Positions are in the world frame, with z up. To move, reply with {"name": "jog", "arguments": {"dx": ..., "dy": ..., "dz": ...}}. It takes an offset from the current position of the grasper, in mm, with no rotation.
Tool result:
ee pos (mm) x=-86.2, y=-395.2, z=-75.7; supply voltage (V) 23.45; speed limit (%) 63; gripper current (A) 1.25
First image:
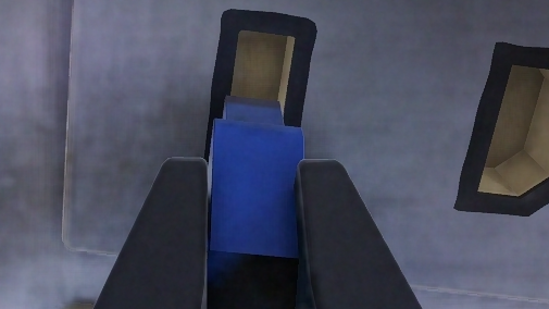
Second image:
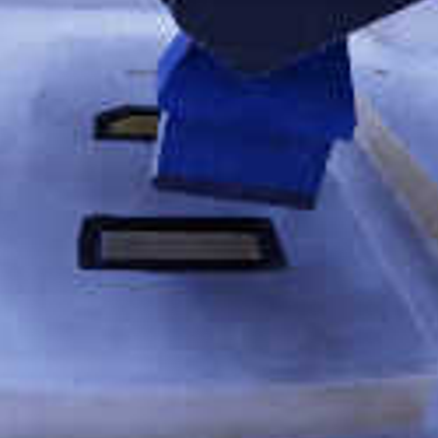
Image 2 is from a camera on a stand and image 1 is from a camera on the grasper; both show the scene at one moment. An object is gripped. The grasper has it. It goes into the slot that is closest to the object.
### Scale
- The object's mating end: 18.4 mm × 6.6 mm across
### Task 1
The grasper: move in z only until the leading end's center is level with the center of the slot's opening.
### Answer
{"name": "jog", "arguments": {"dx": 0.0, "dy": 0.0, "dz": -8.3}}

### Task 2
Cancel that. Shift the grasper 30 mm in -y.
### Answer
{"name": "jog", "arguments": {"dx": 0.0, "dy": -30.0, "dz": 0.0}}

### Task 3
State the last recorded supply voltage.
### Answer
23.45 V
